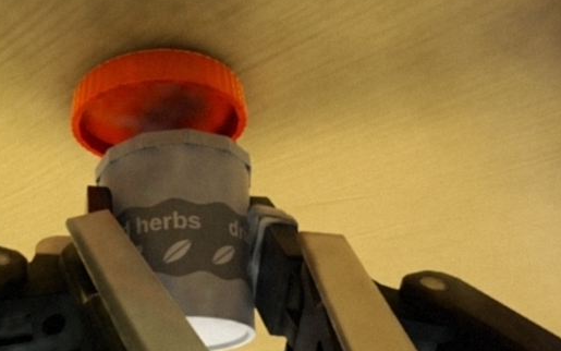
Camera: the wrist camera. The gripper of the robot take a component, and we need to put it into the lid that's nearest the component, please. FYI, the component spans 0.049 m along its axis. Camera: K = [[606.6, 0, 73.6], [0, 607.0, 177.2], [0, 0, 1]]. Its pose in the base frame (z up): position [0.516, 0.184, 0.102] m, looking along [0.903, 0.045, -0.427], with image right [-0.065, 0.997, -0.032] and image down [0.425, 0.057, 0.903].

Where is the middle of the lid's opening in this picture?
[157, 128]
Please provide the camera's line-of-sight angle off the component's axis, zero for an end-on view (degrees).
60.3
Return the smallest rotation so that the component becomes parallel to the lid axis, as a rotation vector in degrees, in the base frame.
[0, 4, 0]
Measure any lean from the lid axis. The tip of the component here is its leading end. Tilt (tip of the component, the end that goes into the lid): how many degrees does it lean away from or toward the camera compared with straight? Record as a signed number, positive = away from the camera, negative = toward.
3.8°
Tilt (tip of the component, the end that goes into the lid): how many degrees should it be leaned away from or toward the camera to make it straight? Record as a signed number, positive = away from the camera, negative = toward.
-3.8°
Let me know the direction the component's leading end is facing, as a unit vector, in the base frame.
[0.07, 0.00, -1.00]
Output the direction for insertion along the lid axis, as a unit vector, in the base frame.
[0.00, 0.00, -1.00]
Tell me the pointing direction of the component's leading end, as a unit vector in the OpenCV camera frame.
[0.02, -0.87, 0.49]
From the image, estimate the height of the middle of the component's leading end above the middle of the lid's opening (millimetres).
11.3
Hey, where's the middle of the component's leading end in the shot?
[172, 171]
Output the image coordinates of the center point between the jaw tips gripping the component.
[172, 221]
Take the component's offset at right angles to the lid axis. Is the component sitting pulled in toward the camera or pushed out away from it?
Pushed out away from the camera, 6.2 mm.
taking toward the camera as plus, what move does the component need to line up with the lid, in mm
+6.2 mm
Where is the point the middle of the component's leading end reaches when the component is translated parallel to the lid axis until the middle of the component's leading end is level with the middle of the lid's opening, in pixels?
[170, 137]
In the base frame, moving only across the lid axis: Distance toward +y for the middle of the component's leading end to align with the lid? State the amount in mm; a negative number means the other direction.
-5.1
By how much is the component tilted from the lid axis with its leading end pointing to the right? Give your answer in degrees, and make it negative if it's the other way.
-1.1
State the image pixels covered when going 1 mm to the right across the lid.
3.4
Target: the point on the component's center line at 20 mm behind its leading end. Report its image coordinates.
[176, 233]
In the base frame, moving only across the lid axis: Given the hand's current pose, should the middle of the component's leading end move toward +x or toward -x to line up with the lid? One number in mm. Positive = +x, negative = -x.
-5.2
